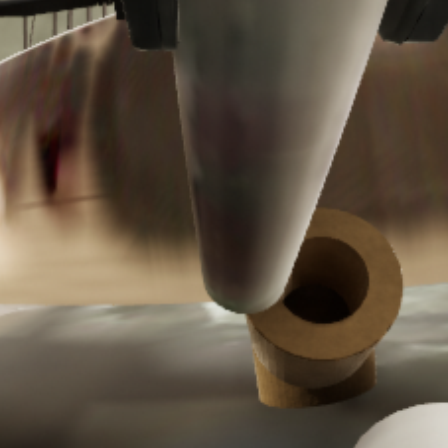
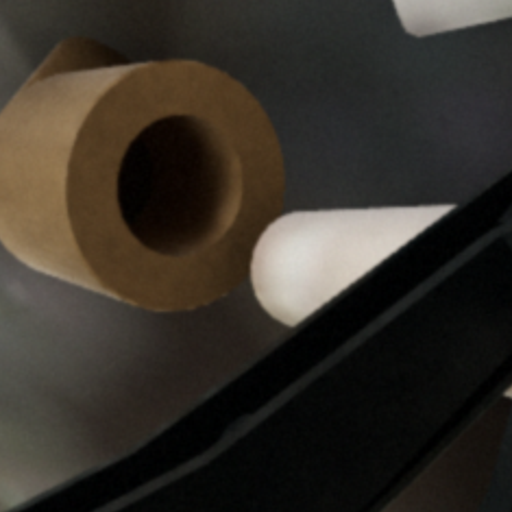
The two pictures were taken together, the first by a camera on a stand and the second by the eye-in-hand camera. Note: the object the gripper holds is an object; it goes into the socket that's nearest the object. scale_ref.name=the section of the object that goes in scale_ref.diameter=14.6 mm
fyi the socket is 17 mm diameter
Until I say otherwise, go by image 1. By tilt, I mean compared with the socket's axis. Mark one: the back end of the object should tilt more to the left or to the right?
left

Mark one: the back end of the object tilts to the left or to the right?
right

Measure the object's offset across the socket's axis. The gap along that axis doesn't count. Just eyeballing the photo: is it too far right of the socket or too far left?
It's too far left.

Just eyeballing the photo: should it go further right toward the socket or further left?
It should go further right.

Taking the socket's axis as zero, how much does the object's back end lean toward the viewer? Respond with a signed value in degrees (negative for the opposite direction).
-4

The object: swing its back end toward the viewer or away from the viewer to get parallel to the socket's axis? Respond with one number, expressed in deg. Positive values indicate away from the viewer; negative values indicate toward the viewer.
-4

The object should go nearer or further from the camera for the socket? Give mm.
Further, 4.1 mm.
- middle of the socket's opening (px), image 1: (322, 278)
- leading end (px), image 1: (244, 277)
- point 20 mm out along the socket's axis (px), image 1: (333, 225)
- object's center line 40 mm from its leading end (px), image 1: (266, 79)
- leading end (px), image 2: (299, 268)
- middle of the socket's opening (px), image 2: (182, 185)
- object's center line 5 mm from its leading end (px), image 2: (320, 271)
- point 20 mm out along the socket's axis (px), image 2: (275, 195)
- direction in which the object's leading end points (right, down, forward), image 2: [-0.41, 0.08, 0.91]
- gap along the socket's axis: 9.8 mm
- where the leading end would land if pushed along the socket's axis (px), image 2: (253, 258)
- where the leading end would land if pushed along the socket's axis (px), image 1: (248, 298)

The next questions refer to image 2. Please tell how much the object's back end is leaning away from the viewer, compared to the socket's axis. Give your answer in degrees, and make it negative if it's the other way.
-7

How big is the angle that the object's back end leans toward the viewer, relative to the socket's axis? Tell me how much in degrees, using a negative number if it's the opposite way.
7
